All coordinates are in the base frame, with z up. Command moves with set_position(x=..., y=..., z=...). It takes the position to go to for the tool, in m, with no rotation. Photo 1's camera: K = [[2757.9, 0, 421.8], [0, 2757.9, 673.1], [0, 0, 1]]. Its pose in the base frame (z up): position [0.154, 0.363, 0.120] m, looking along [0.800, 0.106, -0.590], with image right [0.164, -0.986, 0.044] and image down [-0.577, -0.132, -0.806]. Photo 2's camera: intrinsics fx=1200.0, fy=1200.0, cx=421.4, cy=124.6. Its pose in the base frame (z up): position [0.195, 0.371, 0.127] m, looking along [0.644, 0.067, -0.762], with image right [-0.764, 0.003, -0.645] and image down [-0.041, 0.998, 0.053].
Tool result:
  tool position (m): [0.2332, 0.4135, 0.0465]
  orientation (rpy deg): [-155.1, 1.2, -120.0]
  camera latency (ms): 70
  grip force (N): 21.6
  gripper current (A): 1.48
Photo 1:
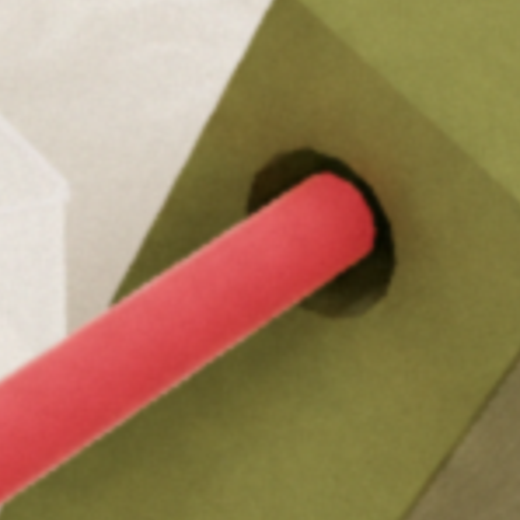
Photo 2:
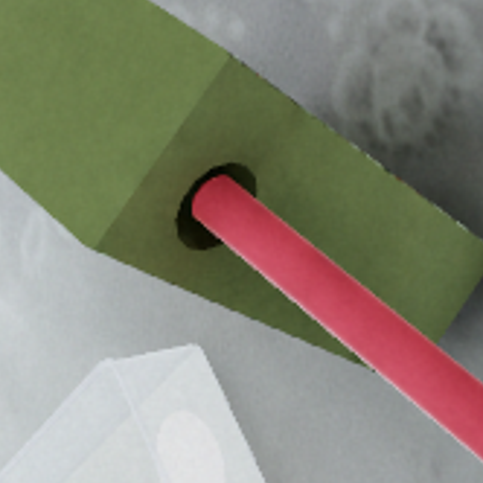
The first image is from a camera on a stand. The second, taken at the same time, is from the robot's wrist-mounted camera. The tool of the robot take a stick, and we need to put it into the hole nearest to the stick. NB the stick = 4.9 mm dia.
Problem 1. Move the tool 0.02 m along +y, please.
set_position(x=0.2332, y=0.4335, z=0.0465)
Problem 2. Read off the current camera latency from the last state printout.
70 ms
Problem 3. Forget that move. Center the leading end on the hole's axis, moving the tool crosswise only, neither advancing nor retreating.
set_position(x=0.2340, y=0.4152, z=0.0443)
